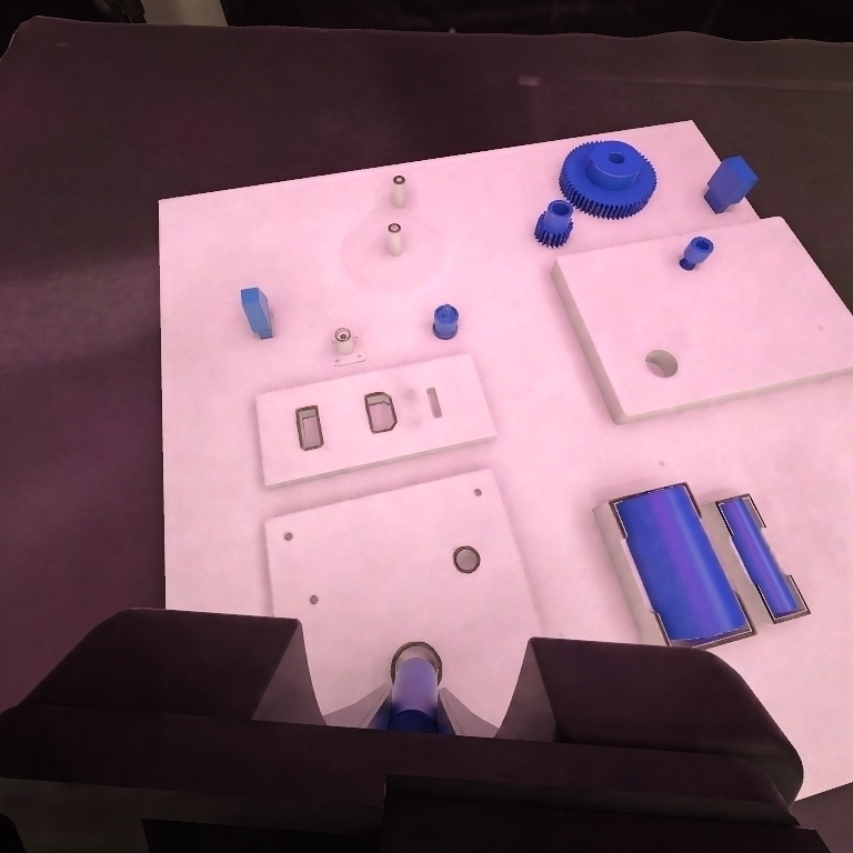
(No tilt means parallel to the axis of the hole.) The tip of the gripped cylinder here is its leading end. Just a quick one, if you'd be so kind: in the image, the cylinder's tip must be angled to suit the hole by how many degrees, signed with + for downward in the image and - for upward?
+10°

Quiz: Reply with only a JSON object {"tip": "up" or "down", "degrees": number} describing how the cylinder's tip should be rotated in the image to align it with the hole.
{"tip": "down", "degrees": 10}

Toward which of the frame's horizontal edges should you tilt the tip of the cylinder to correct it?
Toward the bottom edge

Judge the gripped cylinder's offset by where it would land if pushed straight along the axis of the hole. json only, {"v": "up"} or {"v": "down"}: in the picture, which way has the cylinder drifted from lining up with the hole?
{"v": "down"}

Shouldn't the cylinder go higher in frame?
Yes
